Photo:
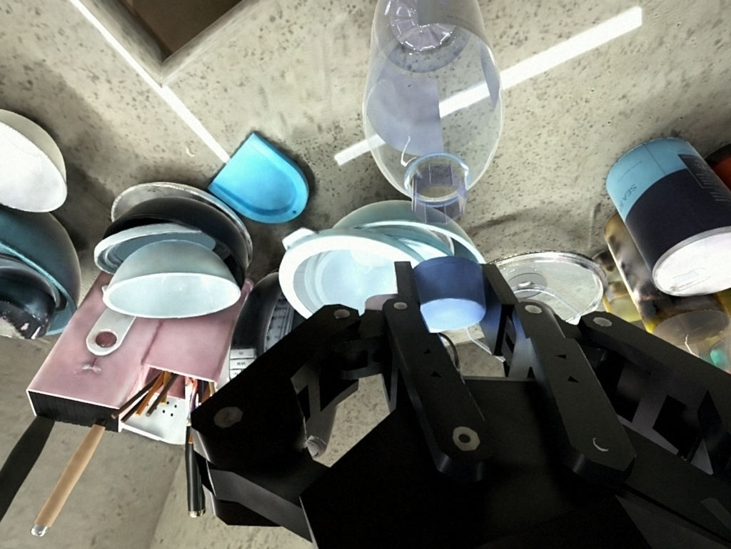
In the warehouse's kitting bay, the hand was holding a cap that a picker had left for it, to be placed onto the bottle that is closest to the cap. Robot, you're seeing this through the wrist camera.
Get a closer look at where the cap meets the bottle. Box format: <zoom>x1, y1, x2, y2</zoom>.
<zoom>350, 130, 560, 340</zoom>
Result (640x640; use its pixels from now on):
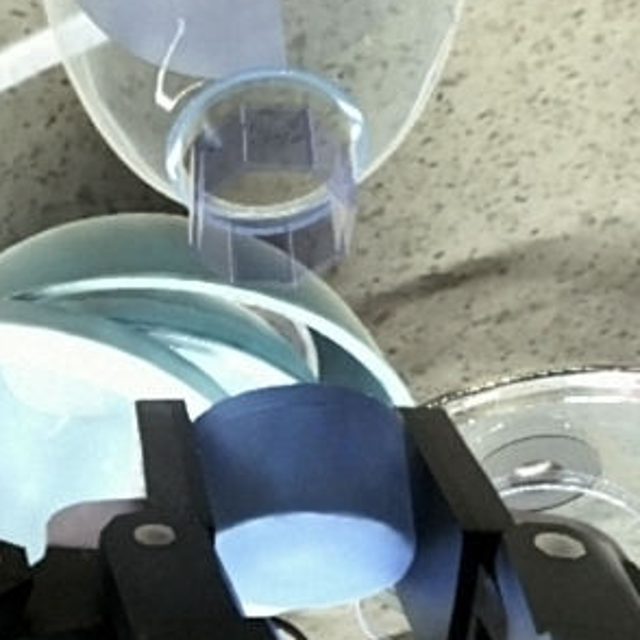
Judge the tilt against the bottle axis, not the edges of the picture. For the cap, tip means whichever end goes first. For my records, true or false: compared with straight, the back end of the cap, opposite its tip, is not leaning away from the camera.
False
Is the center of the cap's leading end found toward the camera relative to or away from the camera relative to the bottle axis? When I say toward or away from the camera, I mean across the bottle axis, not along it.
away
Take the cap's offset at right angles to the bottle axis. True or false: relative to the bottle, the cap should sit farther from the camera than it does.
False
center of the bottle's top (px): (271, 229)
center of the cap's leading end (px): (290, 443)
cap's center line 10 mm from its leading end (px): (294, 507)
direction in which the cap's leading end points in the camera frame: [0.04, -0.85, 0.53]
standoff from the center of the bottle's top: 29.4 mm
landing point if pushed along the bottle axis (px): (278, 297)
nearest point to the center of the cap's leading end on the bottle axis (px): (283, 377)
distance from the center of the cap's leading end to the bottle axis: 13.5 mm
